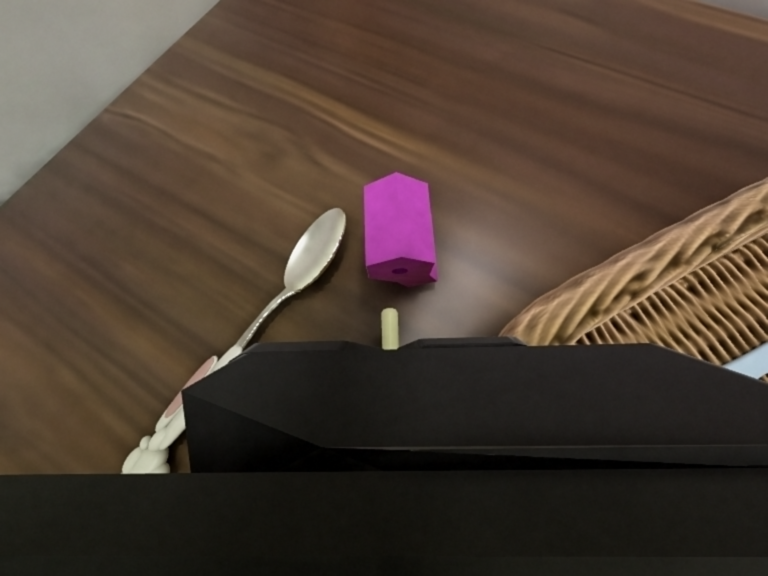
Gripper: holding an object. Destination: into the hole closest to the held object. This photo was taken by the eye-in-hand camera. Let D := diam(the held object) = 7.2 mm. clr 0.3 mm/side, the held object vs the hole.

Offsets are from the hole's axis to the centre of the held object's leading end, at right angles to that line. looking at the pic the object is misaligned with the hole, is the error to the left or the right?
to the left
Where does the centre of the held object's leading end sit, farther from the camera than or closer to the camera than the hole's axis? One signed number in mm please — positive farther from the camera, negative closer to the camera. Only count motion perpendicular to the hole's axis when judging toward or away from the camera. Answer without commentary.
-1.7
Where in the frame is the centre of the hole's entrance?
(399, 271)
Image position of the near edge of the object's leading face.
(389, 307)
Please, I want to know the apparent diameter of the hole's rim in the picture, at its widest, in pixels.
17
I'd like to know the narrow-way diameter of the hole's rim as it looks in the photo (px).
6
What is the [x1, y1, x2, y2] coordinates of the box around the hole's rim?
[391, 268, 408, 273]
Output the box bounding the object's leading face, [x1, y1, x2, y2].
[382, 307, 396, 309]
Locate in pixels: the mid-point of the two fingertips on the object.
(391, 363)
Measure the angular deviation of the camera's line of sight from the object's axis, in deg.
83
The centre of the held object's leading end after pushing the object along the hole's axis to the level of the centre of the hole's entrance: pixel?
(387, 270)
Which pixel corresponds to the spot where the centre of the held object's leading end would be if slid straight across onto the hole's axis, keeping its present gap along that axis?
(402, 308)
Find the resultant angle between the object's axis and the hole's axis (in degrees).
5
